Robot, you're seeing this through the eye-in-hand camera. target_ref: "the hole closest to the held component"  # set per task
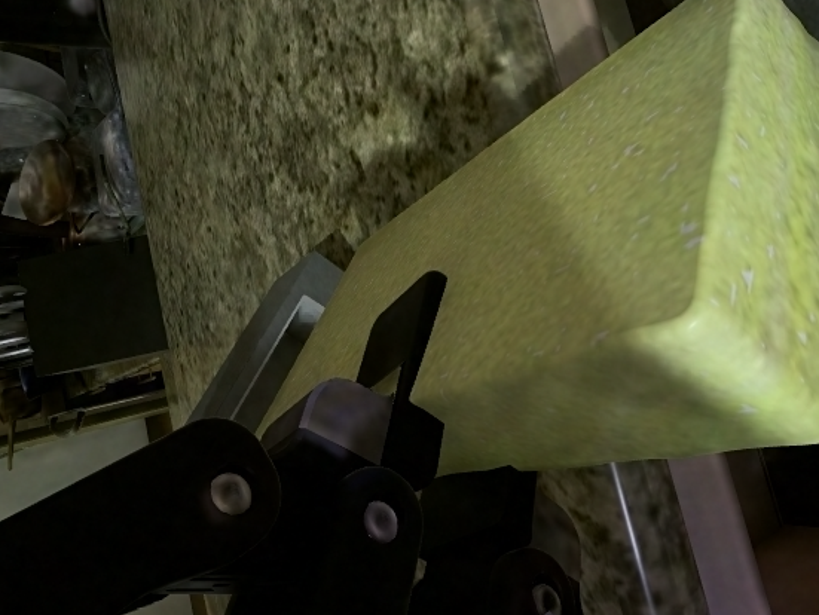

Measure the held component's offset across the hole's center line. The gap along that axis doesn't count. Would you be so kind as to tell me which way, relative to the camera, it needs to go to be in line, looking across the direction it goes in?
Away from the camera

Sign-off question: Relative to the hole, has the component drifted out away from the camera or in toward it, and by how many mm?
In toward the camera, 32.0 mm

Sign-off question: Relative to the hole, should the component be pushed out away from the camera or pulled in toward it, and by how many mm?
Out away from the camera, 32.0 mm
